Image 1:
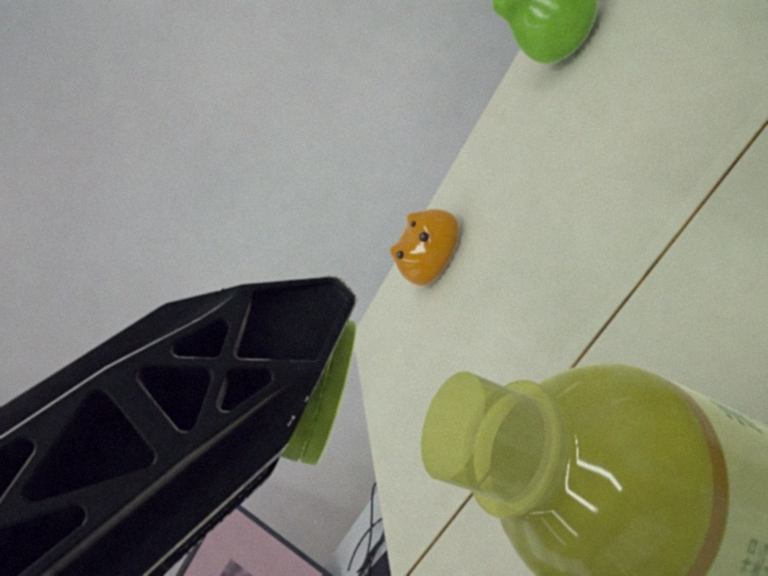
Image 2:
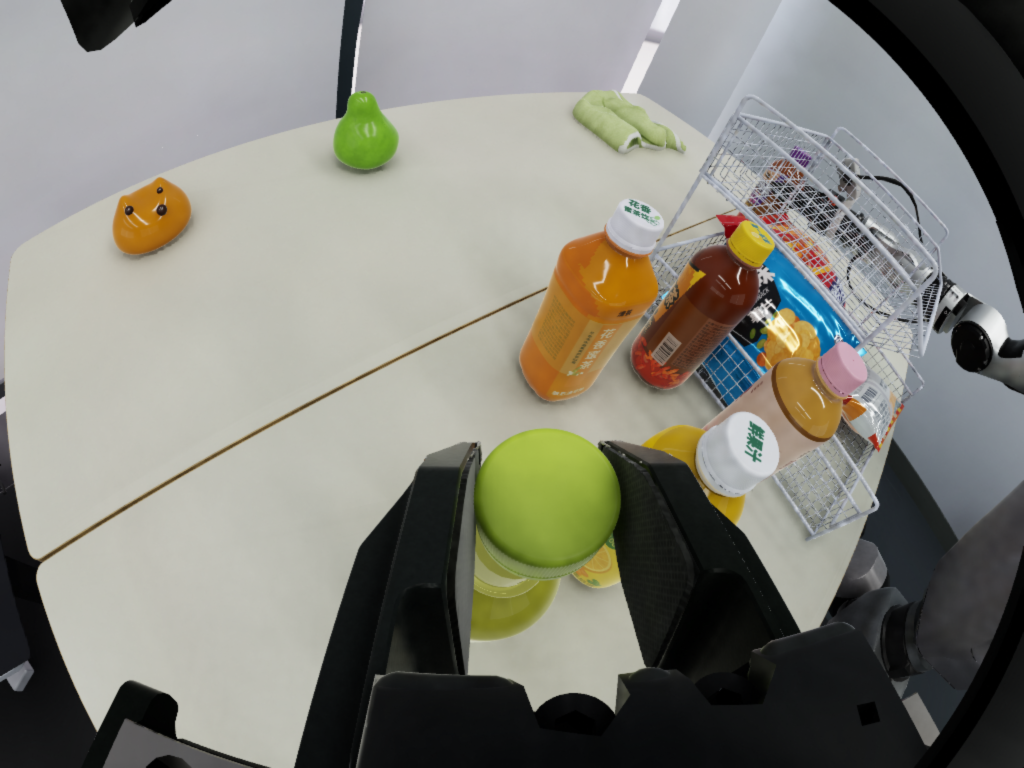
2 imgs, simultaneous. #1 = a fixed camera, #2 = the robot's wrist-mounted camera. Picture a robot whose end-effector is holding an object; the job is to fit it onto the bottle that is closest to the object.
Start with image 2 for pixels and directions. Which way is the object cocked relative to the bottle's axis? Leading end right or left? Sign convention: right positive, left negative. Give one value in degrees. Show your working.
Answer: Leading end at (541, 517)
10 mm back along its center line: (545, 504)
If it were straight, that would be at (555, 504)
The difference has a component of 10.2 px left
At about 4.6 px/mm, that's 10.2 / 4.6 = 2.2 mm
Its back end leans asin(2.2 / 10) = 13° that way, so its leading end points right
Answer: 13
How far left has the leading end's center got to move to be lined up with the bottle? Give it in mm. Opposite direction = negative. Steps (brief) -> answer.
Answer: Leading end at (541, 517), bottle at (514, 537)
Gap along the axis ≈ 27.1 mm
Pushed straight on, it lands at (513, 542)
Its miss has a component of 2.0 px left
Scale that way ≈ 3.46 px/mm
Offset = 2.0 / 3.46 = 0.6 mm
Answer: -0.6
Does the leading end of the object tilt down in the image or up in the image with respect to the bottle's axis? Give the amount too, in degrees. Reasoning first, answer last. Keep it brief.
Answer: Leading end at (541, 517)
10 mm back along its center line: (545, 504)
If it were straight, that would be at (555, 504)
The difference has a component of 0.7 px down in the image
At about 4.56 px/mm, that's 0.7 / 4.56 = 0.2 mm
Its back end leans asin(0.2 / 10) = 1° that way, so its leading end points up in the image
Answer: 1° up
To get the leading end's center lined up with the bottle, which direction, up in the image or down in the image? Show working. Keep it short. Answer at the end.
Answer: Leading end at (541, 517), bottle at (514, 537)
Gap along the axis ≈ 27.1 mm
Pushed straight on, it lands at (513, 542)
Its miss has a component of 5.4 px down in the image
Scale that way ≈ 3.4 px/mm
Offset = 5.4 / 3.4 = 1.6 mm
Answer: Up
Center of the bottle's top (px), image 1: (450, 423)
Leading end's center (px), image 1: (336, 391)
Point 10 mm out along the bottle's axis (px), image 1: (411, 409)
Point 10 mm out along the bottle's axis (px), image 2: (524, 529)
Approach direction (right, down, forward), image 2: [-0.24, 0.53, 0.81]
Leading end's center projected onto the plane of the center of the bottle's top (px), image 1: (447, 431)
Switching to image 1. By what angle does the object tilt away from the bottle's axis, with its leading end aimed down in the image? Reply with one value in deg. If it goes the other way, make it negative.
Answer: -4
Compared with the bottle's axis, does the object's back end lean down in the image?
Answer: Yes
